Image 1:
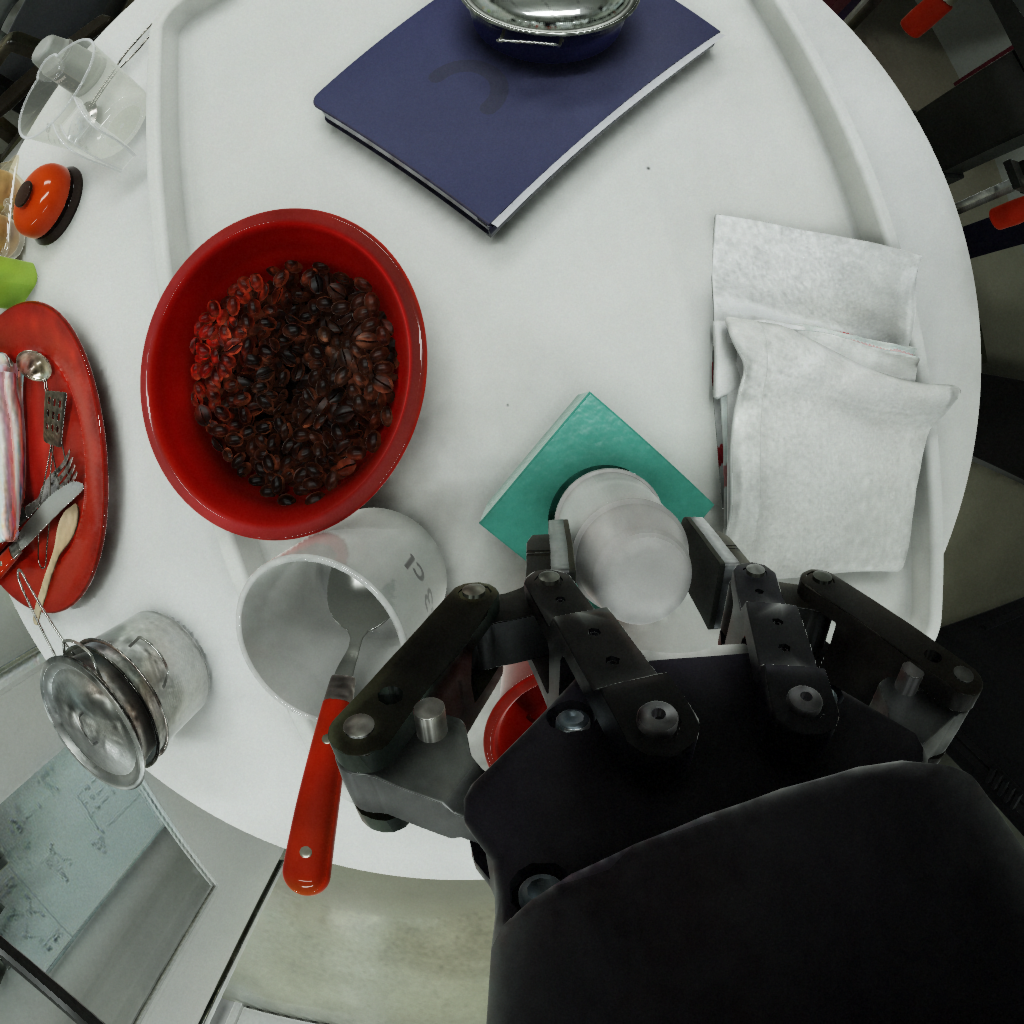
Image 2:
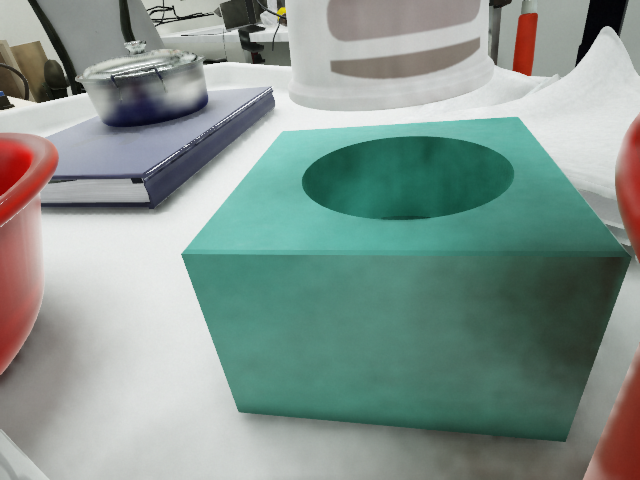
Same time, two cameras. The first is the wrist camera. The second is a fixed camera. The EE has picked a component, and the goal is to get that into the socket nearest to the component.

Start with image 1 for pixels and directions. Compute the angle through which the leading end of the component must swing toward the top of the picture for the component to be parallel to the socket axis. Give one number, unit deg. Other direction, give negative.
-0.1
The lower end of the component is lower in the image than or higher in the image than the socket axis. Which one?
higher
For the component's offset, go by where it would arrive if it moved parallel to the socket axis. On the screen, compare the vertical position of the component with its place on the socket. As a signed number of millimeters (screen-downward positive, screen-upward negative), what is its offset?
-4 mm
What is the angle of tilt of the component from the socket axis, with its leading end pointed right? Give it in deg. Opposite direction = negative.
+0.9
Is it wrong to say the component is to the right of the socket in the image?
Yes
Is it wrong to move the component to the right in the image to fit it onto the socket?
No
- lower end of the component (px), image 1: (609, 523)
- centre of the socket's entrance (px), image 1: (604, 521)
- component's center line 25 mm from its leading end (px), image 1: (619, 538)
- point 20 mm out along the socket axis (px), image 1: (611, 532)
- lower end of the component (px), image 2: (386, 83)
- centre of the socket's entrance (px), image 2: (402, 169)
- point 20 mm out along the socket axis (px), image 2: (401, 86)
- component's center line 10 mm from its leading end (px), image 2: (384, 35)
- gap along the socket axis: 21 mm
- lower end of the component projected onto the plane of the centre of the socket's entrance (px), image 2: (388, 166)
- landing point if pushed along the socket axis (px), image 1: (602, 512)
